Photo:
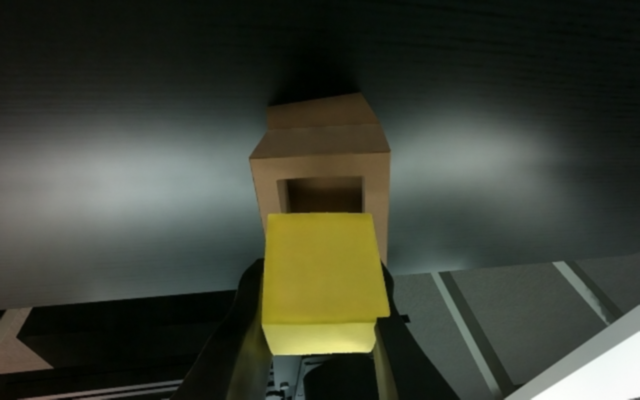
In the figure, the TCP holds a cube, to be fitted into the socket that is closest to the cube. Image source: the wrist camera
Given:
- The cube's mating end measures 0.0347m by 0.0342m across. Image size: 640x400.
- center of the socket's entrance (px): x=322, y=214
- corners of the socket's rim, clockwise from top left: x=275, y=178, x=364, y=174, x=365, y=246, x=286, y=248
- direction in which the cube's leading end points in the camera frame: [-0.02, -0.78, 0.62]
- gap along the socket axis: 27.7 mm
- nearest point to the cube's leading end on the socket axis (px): x=318, y=253
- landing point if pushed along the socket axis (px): x=322, y=201

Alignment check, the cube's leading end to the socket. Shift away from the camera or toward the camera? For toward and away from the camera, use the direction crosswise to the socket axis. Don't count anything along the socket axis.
away

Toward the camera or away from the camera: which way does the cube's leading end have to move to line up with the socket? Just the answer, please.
away

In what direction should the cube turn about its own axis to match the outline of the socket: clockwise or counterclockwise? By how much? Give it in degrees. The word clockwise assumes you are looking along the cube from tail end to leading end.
counterclockwise, 6 degrees

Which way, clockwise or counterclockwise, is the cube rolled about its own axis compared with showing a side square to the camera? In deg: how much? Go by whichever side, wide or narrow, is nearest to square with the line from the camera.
clockwise, 2 degrees

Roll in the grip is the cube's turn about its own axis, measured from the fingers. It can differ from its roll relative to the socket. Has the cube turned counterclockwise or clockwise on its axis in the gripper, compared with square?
clockwise

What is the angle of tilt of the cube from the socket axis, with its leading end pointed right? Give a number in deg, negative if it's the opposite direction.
-6

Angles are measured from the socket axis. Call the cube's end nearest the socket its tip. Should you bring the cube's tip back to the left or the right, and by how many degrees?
The right, 6°

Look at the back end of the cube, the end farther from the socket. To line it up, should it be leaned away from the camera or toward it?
Toward it
